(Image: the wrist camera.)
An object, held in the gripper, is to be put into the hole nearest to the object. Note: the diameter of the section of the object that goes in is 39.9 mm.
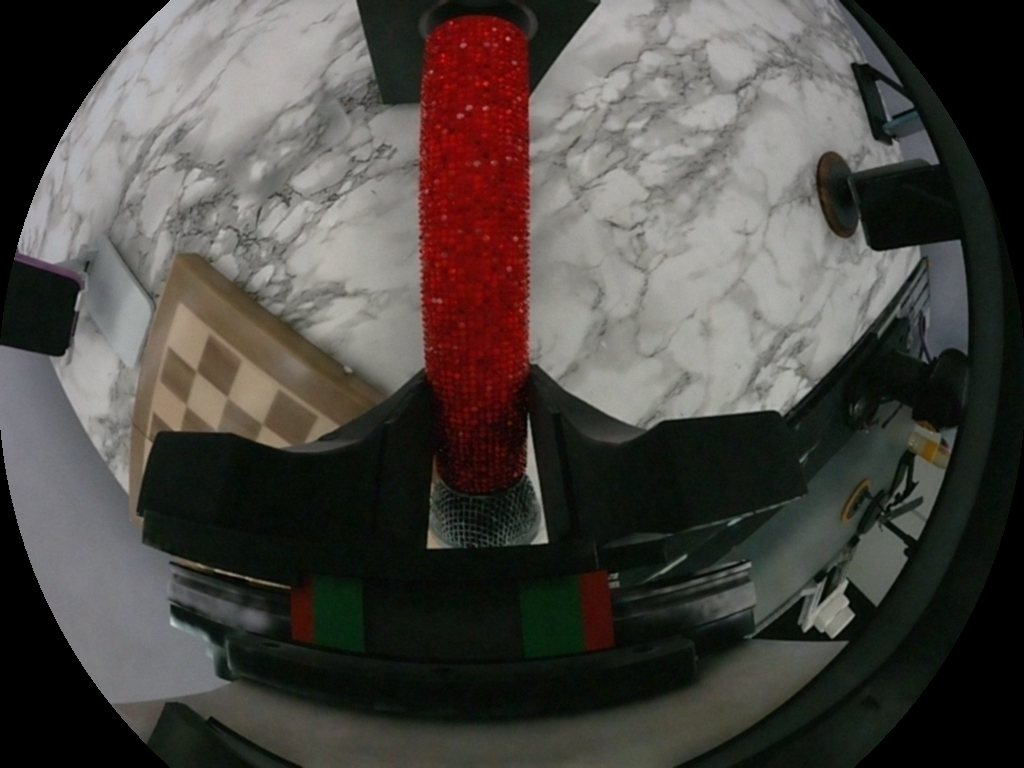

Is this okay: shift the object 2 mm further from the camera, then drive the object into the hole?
Yes. It's already straight, so go ahead.
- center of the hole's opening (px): (477, 27)
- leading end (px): (476, 39)
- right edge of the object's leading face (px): (525, 41)
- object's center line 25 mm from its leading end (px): (475, 88)
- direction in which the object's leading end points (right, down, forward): [0.00, -0.94, -0.34]
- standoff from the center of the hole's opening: 9 mm
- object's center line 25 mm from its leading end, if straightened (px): (474, 88)
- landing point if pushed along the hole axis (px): (477, 24)
